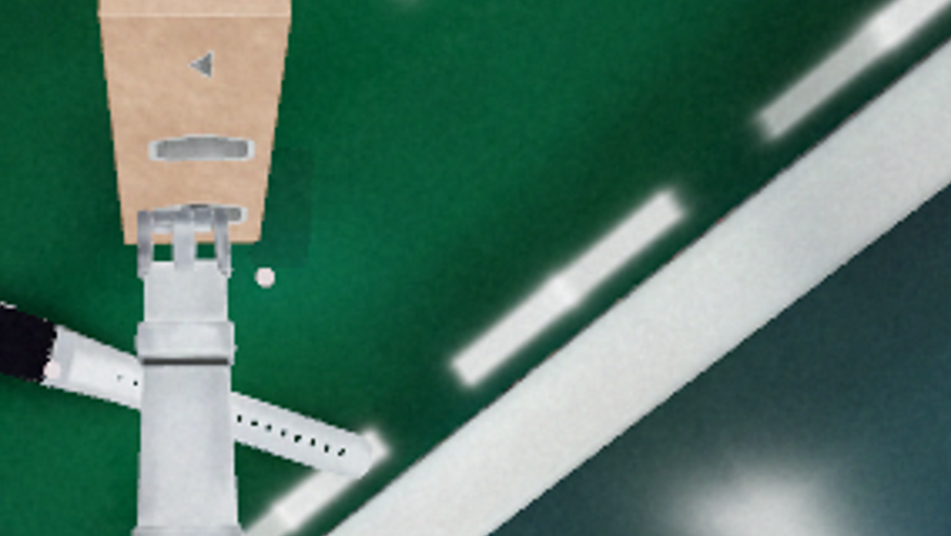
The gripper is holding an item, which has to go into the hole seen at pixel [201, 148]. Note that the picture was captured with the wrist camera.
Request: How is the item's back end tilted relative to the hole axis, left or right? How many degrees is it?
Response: 1.8° left
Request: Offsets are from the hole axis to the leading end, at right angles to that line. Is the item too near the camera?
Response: Yes
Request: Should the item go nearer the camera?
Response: No
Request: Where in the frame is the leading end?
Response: [183, 209]
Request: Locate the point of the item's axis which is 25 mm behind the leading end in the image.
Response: [182, 301]
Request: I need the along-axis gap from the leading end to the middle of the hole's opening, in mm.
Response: 30.6
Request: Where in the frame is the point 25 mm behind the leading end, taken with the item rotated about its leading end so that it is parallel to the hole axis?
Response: [185, 301]
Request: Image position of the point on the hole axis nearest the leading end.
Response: [205, 244]
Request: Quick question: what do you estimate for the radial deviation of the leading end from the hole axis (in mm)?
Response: 12.0
